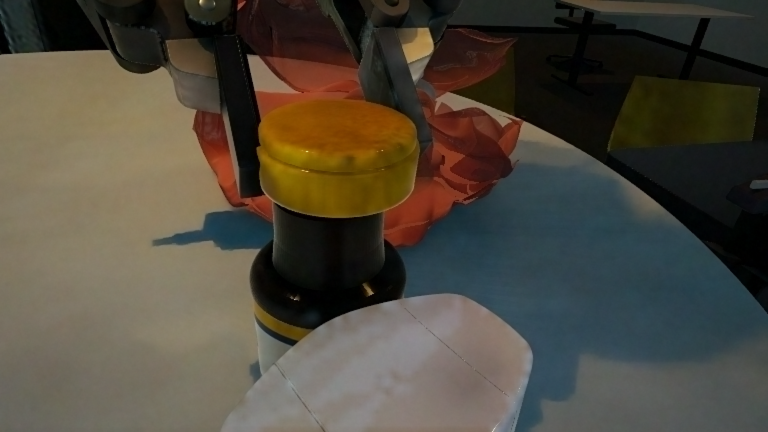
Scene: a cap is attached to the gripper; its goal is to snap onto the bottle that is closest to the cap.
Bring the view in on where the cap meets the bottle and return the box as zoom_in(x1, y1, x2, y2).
zoom_in(220, 30, 490, 300)
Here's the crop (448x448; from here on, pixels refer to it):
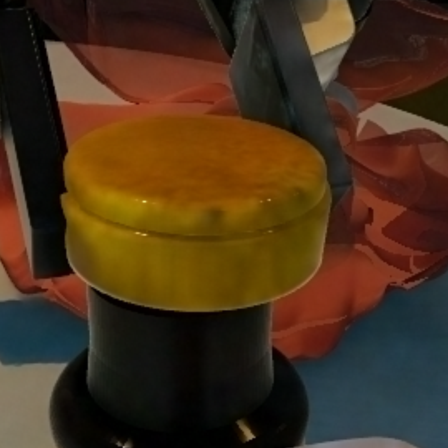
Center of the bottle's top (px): x=181, y=268
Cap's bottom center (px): x=196, y=245
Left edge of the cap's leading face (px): x=67, y=243
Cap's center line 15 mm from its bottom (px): x=197, y=154
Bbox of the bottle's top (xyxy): [84, 227, 274, 317]
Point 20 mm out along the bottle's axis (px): x=180, y=154
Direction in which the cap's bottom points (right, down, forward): [-0.06, 0.85, 0.52]
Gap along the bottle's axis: 7.2 mm
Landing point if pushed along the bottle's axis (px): x=196, y=285
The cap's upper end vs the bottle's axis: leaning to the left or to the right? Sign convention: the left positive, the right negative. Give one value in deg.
0
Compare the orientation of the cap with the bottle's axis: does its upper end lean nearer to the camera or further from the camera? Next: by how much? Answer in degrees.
0°
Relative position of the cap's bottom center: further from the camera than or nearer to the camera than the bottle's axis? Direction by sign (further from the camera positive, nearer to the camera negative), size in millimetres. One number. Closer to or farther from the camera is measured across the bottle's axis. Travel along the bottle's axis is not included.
-5.7
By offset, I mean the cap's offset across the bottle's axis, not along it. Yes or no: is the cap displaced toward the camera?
Yes
